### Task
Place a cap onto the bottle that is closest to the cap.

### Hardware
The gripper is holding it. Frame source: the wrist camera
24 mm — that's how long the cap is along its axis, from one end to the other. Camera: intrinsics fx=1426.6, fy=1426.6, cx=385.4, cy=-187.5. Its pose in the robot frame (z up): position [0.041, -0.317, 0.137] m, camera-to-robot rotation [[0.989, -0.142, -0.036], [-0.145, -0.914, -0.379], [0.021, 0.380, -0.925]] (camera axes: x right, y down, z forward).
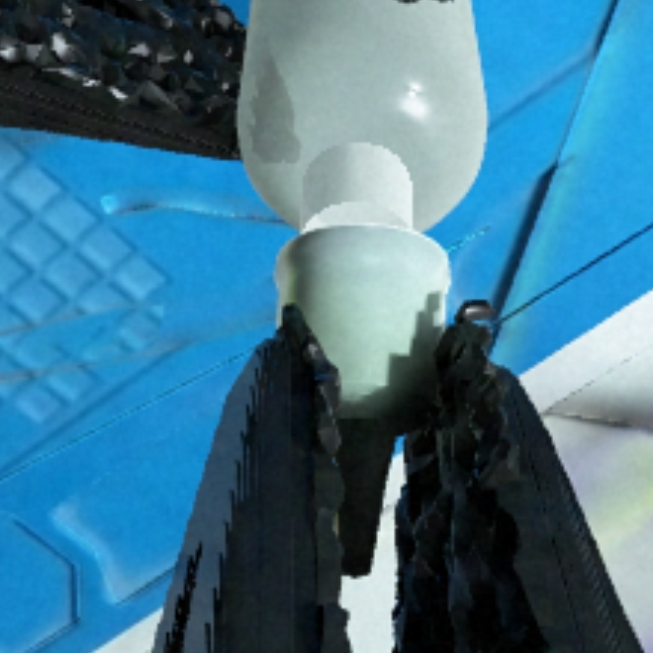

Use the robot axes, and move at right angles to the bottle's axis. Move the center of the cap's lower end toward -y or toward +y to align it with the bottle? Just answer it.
-y
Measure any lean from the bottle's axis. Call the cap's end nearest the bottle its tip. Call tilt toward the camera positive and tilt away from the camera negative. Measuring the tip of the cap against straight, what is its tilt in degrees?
+25°
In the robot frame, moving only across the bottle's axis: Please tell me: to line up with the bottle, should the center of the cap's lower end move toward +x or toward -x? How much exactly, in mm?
-x, 1.6 mm
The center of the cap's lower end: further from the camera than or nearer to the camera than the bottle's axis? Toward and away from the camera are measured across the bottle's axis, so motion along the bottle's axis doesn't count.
Nearer
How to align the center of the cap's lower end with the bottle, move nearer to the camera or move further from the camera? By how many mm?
Further, 7.0 mm
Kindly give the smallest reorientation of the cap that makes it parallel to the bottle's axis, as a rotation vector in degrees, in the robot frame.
[-24, 5, 0]
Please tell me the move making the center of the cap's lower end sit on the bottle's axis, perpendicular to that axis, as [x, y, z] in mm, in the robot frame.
[-1.6, -6.9, 0.0]
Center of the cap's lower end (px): x=362, y=264
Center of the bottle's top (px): x=356, y=248
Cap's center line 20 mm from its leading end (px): x=357, y=516
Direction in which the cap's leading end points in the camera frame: [0.01, -0.73, 0.68]
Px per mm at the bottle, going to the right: 10.7
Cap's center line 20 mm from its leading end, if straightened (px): x=364, y=451
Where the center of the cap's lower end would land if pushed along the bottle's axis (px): x=361, y=186
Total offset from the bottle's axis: 7.1 mm
